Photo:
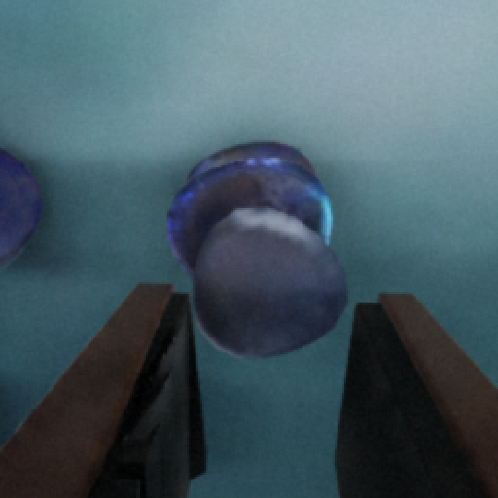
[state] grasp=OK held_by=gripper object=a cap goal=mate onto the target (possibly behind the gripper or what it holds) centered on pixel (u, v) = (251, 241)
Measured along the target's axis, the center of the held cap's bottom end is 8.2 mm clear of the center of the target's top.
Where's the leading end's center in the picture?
(266, 287)
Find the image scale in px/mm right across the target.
7.1
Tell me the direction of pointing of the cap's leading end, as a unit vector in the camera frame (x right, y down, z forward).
[-0.02, -0.37, 0.93]
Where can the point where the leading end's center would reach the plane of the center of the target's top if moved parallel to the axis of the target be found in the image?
(265, 266)
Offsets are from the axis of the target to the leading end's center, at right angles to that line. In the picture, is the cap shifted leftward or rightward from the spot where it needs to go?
It's shifted rightward.
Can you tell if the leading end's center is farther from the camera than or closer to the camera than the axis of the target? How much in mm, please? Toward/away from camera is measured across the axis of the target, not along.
3.7 mm farther
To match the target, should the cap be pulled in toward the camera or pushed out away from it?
Pulled in
